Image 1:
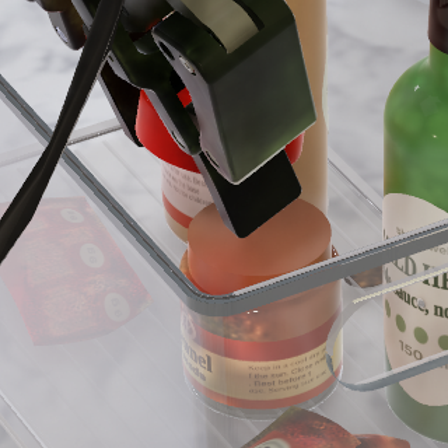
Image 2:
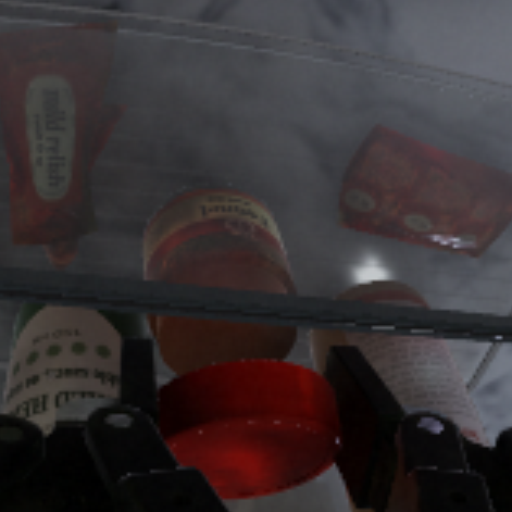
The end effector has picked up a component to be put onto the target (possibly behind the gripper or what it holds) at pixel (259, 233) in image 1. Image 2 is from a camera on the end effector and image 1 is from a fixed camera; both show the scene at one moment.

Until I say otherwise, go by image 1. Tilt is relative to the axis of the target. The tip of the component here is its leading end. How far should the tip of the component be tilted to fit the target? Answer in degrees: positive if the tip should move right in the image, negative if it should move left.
+9°
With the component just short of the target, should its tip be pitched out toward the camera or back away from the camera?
Back away from the camera
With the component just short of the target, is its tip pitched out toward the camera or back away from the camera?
Out toward the camera
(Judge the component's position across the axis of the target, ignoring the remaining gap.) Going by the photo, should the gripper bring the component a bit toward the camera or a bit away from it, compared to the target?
A bit away from the camera, 12 mm.
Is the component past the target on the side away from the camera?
No
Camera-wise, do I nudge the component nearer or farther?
farther
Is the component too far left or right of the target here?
left
